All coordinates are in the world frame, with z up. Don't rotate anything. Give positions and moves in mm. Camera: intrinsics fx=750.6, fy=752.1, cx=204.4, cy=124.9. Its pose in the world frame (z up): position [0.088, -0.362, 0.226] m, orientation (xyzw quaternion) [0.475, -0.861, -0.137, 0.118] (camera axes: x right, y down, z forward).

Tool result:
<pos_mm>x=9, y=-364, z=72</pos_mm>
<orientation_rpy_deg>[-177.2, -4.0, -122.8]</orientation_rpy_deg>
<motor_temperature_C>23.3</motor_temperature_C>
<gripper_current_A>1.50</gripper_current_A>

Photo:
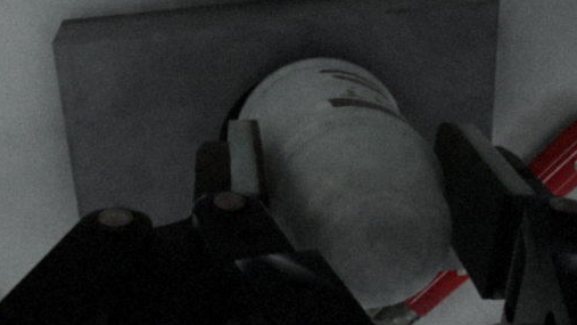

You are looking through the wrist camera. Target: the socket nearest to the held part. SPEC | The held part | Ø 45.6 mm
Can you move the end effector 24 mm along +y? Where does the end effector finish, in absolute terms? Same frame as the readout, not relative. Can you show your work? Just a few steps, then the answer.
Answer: Now at x=9, y=-364, z=72
Move by x=0, y=24, z=0
x: 9 + 0 = 9
y: -364 + 24 = -340
z: 72 + 0 = 72
Answer: x=9, y=-340, z=72
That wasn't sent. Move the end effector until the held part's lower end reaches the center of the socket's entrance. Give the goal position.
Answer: x=7, y=-359, z=68
